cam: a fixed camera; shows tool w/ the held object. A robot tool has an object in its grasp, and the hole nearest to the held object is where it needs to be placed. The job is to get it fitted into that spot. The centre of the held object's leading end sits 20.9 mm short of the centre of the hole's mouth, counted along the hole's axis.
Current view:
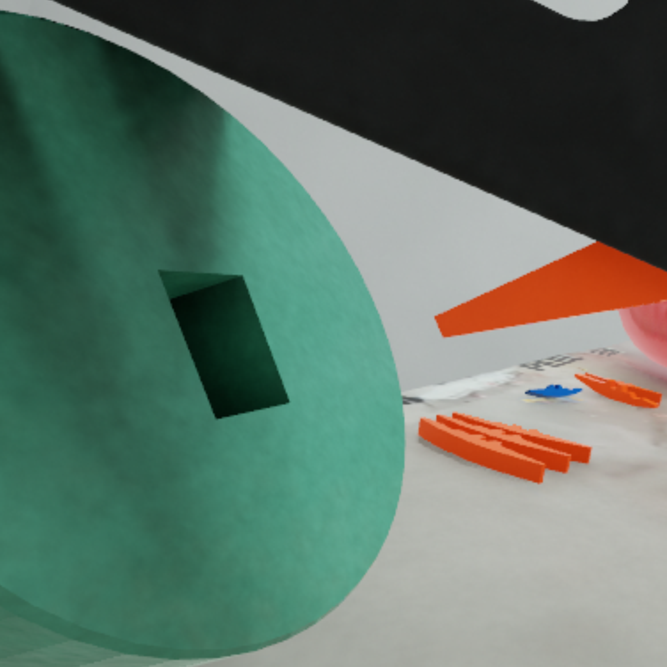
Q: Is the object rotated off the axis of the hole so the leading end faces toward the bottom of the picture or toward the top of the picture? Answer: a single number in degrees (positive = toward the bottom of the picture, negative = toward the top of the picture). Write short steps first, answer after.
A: Leading end at (456, 327)
10 mm back along its center line: (584, 271)
If it were straight, that would be at (590, 287)
The difference has a component of 16.6 px toward the top of the picture
At about 14.97 px/mm, that's 16.6 / 14.97 = 1.1 mm
Its tail end leans asin(1.1 / 10) = 6° that way, so its leading end points toward the bottom of the picture
Final answer: +6

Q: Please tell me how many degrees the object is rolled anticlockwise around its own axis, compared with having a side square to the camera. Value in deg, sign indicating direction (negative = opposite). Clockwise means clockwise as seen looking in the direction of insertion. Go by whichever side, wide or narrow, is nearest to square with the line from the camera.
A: -7

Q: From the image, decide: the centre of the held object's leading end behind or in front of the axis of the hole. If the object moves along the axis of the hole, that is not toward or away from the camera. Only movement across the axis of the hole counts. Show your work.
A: Leading end at (456, 327), hole at (230, 342)
Gap along the axis ≈ 20.9 mm
Pushed straight in, it lands at (197, 405)
Its miss has a component of 58.1 px toward the viewer
Scale that way ≈ 9.99 px/mm
Offset = 58.1 / 9.99 = 5.8 mm
Final answer: In front

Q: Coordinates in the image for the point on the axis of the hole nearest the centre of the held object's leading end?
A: (466, 268)

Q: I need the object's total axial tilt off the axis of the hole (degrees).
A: 6°
